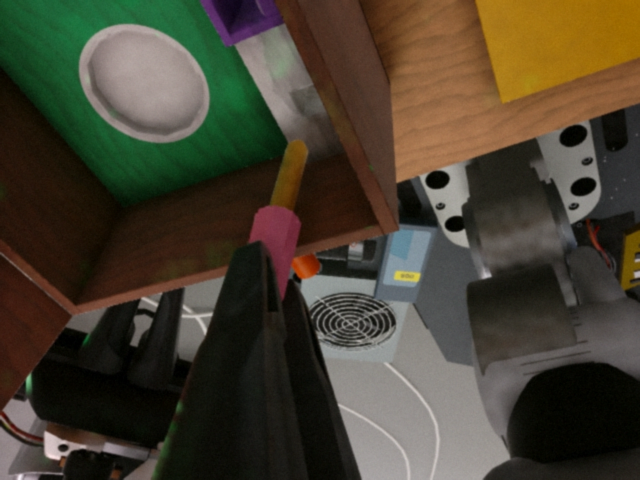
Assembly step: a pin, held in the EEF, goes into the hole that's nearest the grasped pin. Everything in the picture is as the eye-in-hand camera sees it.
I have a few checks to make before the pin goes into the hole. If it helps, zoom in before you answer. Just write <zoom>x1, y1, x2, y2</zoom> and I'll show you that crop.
<zoom>180, 30, 400, 250</zoom>
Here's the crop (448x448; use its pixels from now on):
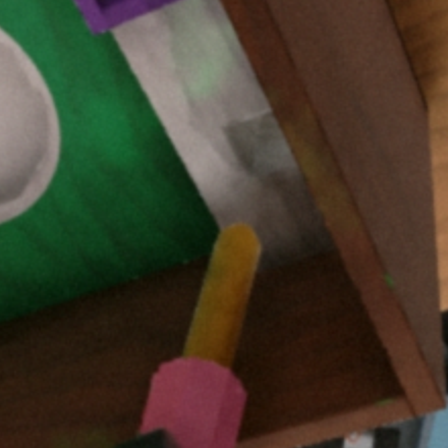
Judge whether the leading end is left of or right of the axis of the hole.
left
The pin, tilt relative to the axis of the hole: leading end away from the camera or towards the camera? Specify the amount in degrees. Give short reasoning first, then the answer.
Leading end at (242, 230)
30 mm back along its center line: (198, 392)
If it were straight, that would be at (219, 373)
The difference has a component of 23.9 px away from the camera
At about 6.13 px/mm, that's 23.9 / 6.13 = 3.9 mm
Its back end leans asin(3.9 / 30) = 7° that way, so its leading end points towards the camera
So: 7° towards
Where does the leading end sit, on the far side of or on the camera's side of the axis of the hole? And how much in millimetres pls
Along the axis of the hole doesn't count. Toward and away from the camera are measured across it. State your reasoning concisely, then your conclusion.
Leading end at (242, 230), hole at (264, 143)
Gap along the axis ≈ 7.8 mm
Pushed straight in, it lands at (247, 200)
Its miss has a component of 59.2 px away from the camera
Scale that way ≈ 6.22 px/mm
Offset = 59.2 / 6.22 = 9.5 mm
So: 9.5 mm to the far side
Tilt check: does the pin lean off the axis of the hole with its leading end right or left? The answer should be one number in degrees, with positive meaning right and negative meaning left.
+4
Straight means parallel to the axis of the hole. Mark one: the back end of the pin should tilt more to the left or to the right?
right
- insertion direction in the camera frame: [0.06, -0.69, 0.72]
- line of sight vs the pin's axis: 42°
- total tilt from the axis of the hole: 9°
